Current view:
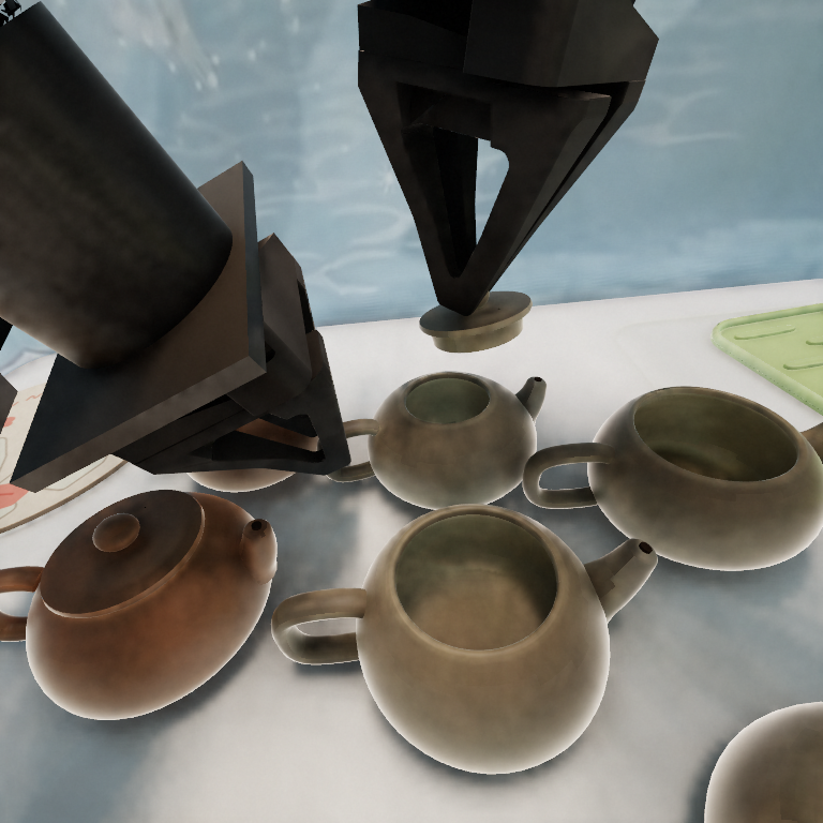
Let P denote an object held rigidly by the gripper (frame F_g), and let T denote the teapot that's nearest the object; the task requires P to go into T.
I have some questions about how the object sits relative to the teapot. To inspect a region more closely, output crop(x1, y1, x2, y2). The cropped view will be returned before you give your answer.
crop(330, 290, 600, 560)
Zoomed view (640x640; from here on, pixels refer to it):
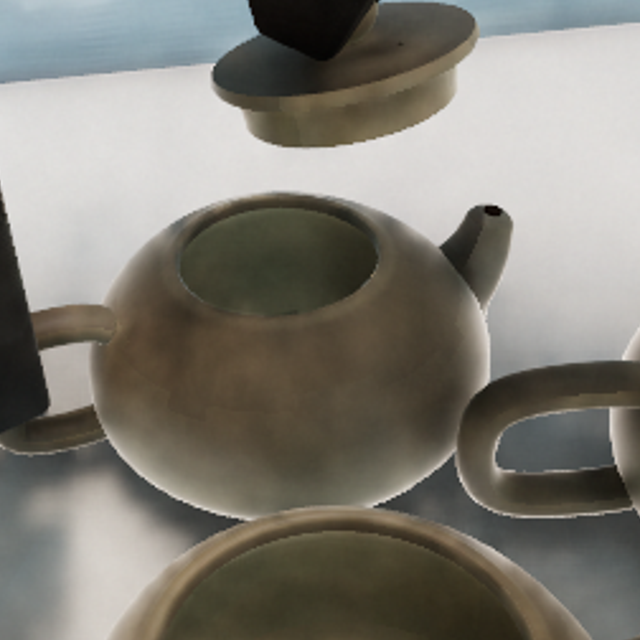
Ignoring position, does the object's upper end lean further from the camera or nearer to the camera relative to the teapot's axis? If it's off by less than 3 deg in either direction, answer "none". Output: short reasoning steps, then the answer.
Bottom at (350, 105)
10 mm back along its center line: (340, 48)
If it were straight, that would be at (348, 49)
The difference has a component of 2.8 px further from the camera
At about 2.48 px/mm, that's 2.8 / 2.48 = 1.1 mm
Its upper end leans asin(1.1 / 10) = 6° that way, so its bottom points nearer to the camera
Final answer: further
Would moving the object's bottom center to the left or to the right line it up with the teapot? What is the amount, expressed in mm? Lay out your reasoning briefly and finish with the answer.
Bottom at (350, 105), teapot at (275, 252)
Gap along the axis ≈ 33.6 mm
Pushed straight in, it lands at (354, 266)
Its miss has a component of 78.3 px to the right
Scale that way ≈ 5.25 px/mm
Offset = 78.3 / 5.25 = 14.9 mm
Final answer: left, 14.9 mm
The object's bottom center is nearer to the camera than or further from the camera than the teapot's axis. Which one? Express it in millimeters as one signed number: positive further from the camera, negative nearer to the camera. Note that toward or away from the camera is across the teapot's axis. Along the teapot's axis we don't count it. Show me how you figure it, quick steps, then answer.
Bottom at (350, 105), teapot at (275, 252)
Gap along the axis ≈ 33.6 mm
Pushed straight in, it lands at (354, 266)
Its miss has a component of 18.5 px nearer to the camera
Scale that way ≈ 2.96 px/mm
Offset = 18.5 / 2.96 = 6.2 mm
Final answer: -6.2
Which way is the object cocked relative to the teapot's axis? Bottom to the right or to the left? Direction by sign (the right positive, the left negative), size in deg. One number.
+7
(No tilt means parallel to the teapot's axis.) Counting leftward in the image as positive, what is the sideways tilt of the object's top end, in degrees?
7°
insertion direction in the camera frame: [0.11, 0.81, 0.58]
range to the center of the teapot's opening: 20.6 cm
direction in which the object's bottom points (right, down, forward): [0.23, 0.85, 0.46]
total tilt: 10 deg
